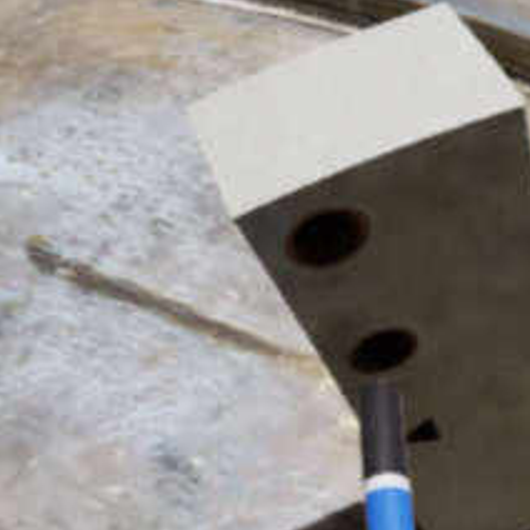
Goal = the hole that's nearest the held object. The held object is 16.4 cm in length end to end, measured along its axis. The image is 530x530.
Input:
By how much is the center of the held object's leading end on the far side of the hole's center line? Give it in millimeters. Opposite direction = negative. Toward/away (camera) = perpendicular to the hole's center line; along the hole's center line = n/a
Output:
2
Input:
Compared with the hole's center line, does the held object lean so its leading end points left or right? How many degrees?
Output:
Right, 14°
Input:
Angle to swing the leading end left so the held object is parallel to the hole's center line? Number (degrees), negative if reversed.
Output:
14
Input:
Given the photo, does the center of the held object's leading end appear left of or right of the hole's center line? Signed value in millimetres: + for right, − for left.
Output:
-3
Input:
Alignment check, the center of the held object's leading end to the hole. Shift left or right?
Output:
Right
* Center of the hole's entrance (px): (383, 351)
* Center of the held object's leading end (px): (378, 387)
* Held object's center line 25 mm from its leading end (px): (388, 511)
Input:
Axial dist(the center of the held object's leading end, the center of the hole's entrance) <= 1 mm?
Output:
No
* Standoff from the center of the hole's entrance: 6 mm
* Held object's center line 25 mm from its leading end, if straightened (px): (427, 504)
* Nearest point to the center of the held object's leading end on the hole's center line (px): (394, 375)
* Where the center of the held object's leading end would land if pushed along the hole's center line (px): (368, 363)
